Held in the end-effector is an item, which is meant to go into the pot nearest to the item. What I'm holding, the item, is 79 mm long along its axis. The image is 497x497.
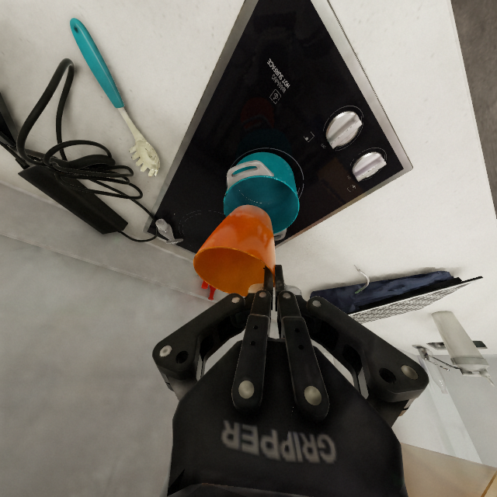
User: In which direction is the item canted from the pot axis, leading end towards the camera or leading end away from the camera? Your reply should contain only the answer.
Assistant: Away
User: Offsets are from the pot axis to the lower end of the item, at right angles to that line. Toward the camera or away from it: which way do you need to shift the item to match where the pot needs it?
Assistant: Away
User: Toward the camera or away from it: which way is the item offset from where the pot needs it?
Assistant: Toward
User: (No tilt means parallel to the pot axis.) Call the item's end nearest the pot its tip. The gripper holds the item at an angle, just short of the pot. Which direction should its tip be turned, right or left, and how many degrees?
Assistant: Left, 8 degrees
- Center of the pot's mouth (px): (260,210)
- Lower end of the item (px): (250,222)
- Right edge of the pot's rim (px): (297,213)
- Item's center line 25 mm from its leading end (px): (246,236)
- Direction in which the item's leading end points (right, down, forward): [0.22, -0.73, 0.65]
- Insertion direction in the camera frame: [0.08, -0.80, 0.59]
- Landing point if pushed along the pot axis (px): (253,196)
